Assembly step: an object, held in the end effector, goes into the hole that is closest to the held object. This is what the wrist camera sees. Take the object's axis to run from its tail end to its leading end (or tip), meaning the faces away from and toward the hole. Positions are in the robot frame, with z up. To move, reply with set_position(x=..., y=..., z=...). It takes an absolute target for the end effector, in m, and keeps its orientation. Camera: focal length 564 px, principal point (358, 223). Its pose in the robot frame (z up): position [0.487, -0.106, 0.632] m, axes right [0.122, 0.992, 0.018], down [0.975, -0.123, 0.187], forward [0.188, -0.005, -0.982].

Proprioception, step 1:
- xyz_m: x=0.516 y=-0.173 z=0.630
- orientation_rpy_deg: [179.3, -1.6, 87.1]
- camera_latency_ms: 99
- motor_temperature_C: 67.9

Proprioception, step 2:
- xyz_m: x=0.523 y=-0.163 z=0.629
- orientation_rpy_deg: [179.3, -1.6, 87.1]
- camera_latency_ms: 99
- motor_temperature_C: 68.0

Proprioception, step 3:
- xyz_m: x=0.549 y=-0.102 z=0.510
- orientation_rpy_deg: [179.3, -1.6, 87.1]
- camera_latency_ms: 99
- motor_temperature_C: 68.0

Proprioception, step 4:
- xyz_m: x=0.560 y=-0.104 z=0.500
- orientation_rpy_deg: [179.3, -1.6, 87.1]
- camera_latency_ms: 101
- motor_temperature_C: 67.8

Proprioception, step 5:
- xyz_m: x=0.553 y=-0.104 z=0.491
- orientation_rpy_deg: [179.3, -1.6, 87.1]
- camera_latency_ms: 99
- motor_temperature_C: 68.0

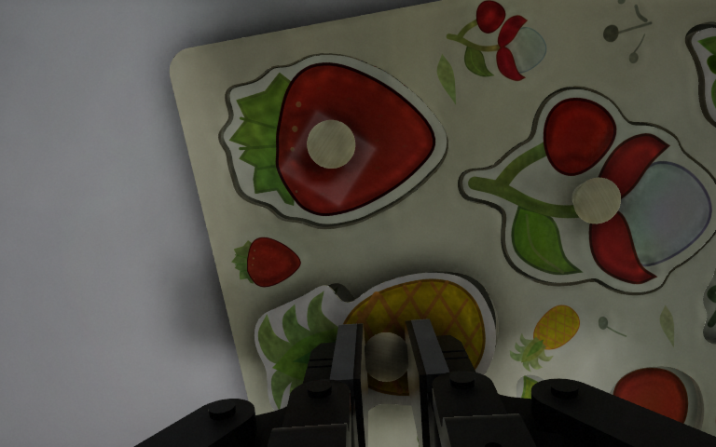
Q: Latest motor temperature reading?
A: 68.0 C
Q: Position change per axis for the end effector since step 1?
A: x=0.037 y=0.069 z=-0.139
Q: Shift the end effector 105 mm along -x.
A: set_position(x=0.448, y=-0.104, z=0.491)
